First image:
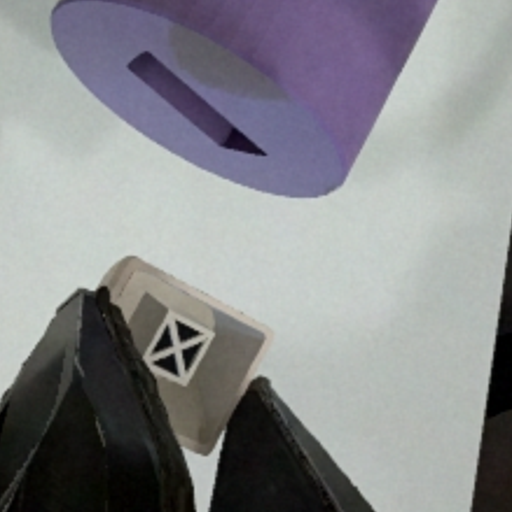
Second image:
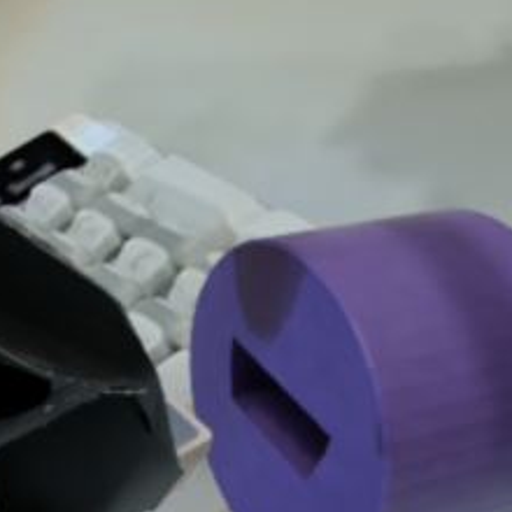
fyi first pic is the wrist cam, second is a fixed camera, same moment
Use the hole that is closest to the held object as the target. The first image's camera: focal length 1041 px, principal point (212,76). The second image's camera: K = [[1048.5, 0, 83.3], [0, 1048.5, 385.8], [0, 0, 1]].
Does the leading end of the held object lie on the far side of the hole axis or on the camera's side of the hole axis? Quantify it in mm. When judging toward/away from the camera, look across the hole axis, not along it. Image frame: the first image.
camera's side, 6.8 mm
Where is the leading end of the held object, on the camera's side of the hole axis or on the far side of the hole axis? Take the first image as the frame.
camera's side
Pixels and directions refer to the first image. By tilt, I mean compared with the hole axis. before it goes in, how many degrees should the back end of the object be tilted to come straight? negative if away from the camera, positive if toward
+14°
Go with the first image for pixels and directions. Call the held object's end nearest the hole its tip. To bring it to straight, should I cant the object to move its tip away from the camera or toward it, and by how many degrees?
Tip away from the camera, 14°
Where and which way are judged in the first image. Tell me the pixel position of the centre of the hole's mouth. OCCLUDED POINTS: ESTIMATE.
(192,106)
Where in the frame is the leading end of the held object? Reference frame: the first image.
(192,285)
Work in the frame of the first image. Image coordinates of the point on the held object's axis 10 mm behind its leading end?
(153,356)
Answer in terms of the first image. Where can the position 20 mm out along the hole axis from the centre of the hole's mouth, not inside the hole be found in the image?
(119,226)
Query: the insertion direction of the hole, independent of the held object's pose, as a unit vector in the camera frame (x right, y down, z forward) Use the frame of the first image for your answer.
[0.48, -0.79, 0.38]
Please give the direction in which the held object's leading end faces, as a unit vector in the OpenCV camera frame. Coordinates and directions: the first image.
[0.48, -0.86, 0.14]
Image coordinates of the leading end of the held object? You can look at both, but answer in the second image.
(155,406)
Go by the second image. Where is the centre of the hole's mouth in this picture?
(272,411)
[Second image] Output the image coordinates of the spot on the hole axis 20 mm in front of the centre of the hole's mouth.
(143,441)
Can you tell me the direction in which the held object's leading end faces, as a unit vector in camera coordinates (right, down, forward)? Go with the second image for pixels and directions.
[0.84, -0.42, 0.33]
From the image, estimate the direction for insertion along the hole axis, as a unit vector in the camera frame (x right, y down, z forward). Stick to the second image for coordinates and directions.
[0.91, -0.19, 0.37]
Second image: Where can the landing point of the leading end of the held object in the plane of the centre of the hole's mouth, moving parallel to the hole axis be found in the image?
(319,370)
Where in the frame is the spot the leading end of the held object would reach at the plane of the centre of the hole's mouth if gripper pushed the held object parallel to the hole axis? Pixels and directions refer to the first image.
(276,135)
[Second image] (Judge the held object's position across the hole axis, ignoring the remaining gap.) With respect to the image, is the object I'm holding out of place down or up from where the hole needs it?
up
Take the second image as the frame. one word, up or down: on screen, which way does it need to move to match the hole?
down
